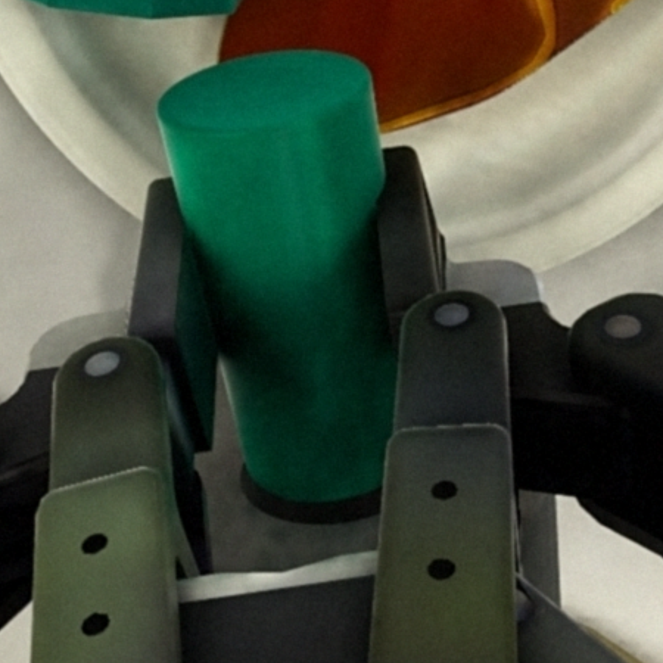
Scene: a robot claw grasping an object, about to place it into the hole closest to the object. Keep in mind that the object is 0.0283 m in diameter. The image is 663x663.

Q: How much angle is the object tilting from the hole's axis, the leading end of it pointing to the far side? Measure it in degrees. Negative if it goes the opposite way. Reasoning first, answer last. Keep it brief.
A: If it were straight, the object would be seen about 57° from end-on
It's seen about 53° from end-on
Its tail end leans 57 - 53 = 4° to the near side, so its leading end points to the far side
=> 4
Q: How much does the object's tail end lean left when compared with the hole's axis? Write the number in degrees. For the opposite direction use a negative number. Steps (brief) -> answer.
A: Leading end at (334, 444)
50 mm back along its center line: (276, 154)
If it were straight, that would be at (287, 142)
The difference has a component of 11.9 px left
At about 7.37 px/mm, that's 11.9 / 7.37 = 1.6 mm
Its tail end leans asin(1.6 / 50) = 2° that way, so its leading end points right
=> 2
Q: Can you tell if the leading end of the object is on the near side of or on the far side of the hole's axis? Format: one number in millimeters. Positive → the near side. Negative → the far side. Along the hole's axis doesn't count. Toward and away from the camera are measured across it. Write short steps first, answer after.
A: Leading end at (334, 444), hole at (338, 463)
Gap along the axis ≈ 3.5 mm
Pushed straight in, it lands at (337, 462)
Its miss has a component of 1.1 px to the far side
Scale that way ≈ 3.49 px/mm
Offset = 1.1 / 3.49 = 0.3 mm
=> -0.3
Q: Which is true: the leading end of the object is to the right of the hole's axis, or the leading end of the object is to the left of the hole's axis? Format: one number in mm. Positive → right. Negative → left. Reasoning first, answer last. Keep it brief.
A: Leading end at (334, 444), hole at (338, 463)
Gap along the axis ≈ 3.5 mm
Pushed straight in, it lands at (337, 462)
Its miss has a component of 1.6 px left
Scale that way ≈ 6.28 px/mm
Offset = 1.6 / 6.28 = 0.3 mm
=> -0.3
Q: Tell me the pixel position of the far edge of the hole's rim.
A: (330, 412)
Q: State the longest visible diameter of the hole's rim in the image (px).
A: 199 px
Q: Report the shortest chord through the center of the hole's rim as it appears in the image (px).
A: 111 px
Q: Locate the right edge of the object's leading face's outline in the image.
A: (421, 428)
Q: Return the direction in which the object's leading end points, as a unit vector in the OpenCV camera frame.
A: [0.11, 0.82, 0.55]
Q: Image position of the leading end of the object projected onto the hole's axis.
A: (336, 445)
